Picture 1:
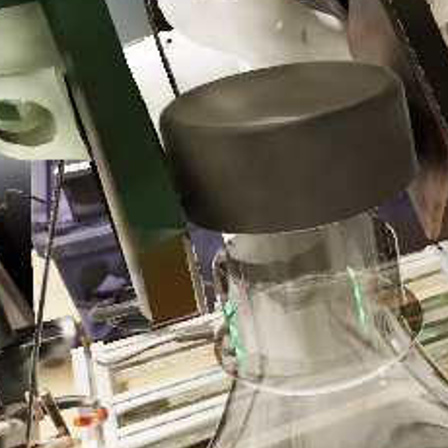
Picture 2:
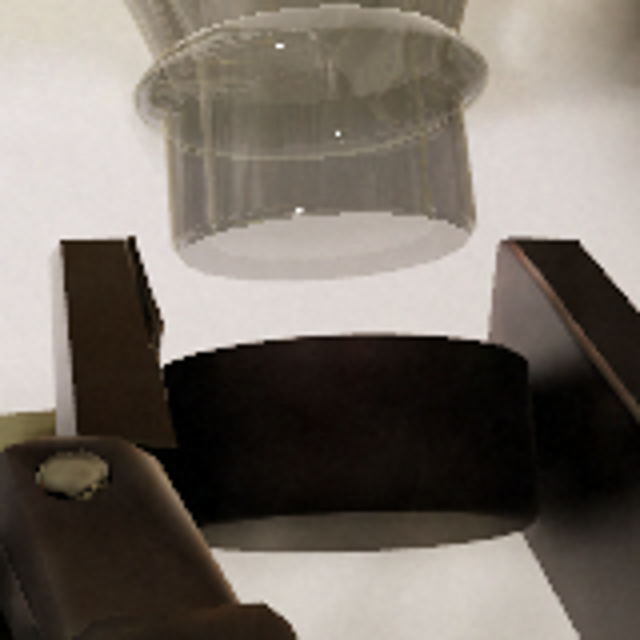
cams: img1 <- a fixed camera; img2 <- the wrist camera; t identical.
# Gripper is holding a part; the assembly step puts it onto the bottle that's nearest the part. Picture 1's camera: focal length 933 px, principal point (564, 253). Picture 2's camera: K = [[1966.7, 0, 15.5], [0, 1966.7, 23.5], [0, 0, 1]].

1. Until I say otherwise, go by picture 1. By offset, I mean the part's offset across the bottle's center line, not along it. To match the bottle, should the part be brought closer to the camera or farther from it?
Farther
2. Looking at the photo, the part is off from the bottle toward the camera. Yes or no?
Yes
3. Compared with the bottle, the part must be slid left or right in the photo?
Left
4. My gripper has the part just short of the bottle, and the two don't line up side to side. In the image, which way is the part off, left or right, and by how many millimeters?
Right, 1.5 mm
